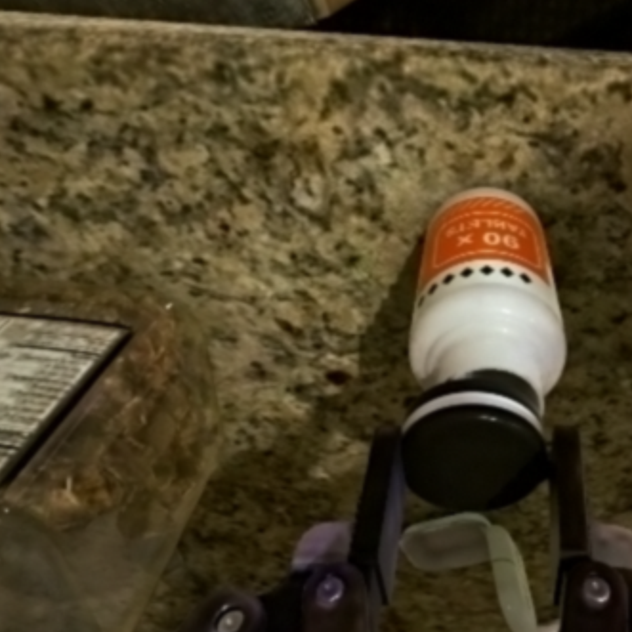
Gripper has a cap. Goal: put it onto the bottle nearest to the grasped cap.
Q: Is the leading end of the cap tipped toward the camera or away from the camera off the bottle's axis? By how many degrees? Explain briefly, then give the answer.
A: If it were straight, the cap would be seen about 46° from end-on
It's seen about 47° from end-on
Its rear end leans 47 - 46 = 1° away from the camera, so its leading end points toward the camera
Answer: toward, 1°
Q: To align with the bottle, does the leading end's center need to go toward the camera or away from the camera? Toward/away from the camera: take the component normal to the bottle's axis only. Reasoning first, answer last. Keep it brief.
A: Leading end at (472,429), bottle at (488,408)
Gap along the axis ≈ 3.3 mm
Pushed straight on, it lands at (472,421)
Its miss has a component of 13.1 px away from the camera
Scale that way ≈ 2.51 px/mm
Offset = 13.1 / 2.51 = 5.2 mm
Answer: toward
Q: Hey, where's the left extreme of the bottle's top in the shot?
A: (432,408)
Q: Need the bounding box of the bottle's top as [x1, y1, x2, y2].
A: [433, 365, 544, 446]
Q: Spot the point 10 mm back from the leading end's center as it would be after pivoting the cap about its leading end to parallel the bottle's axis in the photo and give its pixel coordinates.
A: (472,457)
